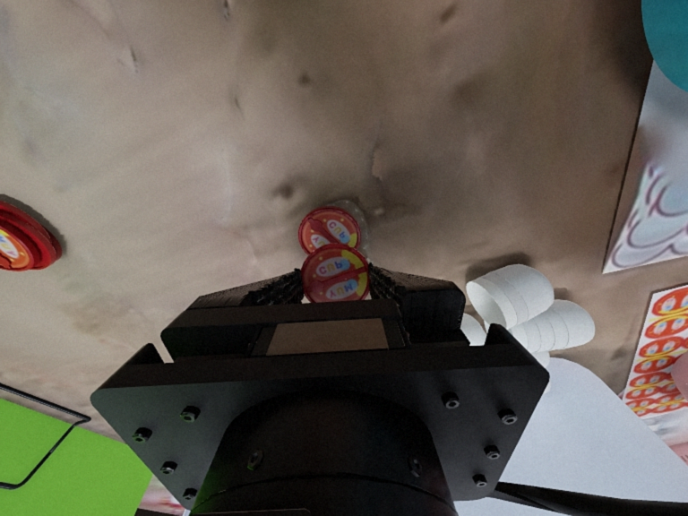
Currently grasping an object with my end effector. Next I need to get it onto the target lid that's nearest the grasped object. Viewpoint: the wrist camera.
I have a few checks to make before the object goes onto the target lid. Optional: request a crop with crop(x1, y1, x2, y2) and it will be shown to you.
crop(250, 190, 420, 360)
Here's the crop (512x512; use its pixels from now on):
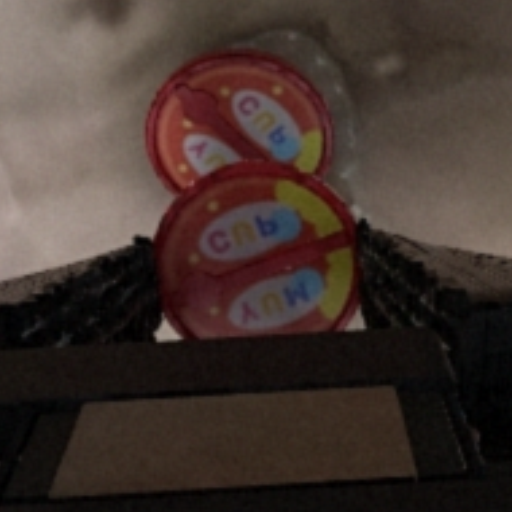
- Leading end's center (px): [259, 264]
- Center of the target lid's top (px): [239, 145]
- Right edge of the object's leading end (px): [364, 272]
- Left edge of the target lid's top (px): [143, 138]
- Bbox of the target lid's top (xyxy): [144, 54, 334, 222]
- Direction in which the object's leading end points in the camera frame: [0.00, -0.22, 0.98]
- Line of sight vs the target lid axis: 29 degrees
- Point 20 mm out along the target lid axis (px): [236, 185]
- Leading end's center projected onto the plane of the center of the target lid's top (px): [261, 192]

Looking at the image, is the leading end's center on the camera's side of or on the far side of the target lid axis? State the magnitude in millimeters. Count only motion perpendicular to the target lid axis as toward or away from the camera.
Far side, 14.4 mm

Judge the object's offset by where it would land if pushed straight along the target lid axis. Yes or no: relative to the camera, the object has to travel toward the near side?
Yes

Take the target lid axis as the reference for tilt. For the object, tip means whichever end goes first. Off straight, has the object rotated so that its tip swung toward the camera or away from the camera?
Away from the camera

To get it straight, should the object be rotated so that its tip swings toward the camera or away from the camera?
Toward the camera
